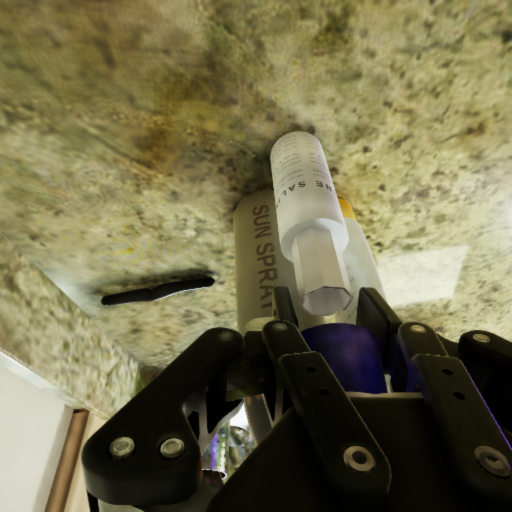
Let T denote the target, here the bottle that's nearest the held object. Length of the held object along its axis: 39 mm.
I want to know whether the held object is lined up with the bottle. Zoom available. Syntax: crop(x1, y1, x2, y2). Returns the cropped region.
crop(260, 250, 410, 400)
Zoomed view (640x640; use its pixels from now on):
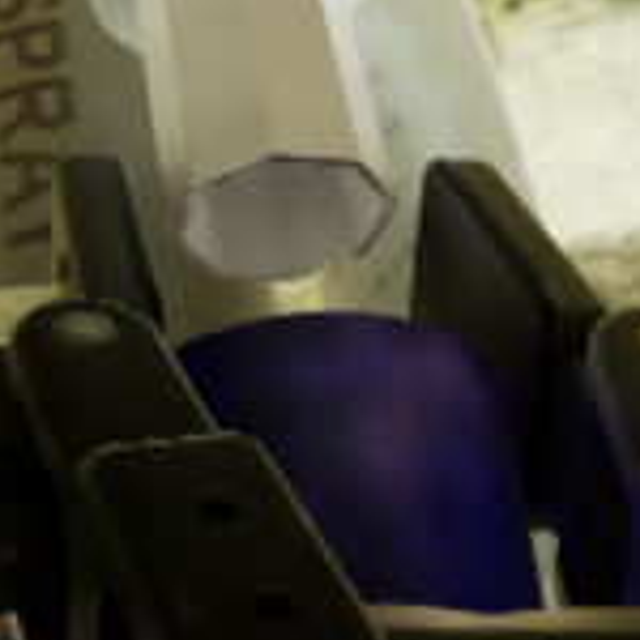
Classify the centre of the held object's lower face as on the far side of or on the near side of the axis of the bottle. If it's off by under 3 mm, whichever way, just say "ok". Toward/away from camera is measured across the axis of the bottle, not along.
ok
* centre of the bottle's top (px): x=283, y=221
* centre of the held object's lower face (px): x=308, y=403
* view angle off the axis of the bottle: 56 degrees
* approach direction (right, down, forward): [-0.04, -0.74, 0.67]
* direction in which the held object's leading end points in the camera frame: [0.01, -0.75, 0.66]
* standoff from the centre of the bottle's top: 20.6 mm
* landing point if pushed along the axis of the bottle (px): x=273, y=225
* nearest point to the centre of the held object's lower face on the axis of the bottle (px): x=320, y=399
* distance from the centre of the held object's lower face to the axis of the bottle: 1.2 mm
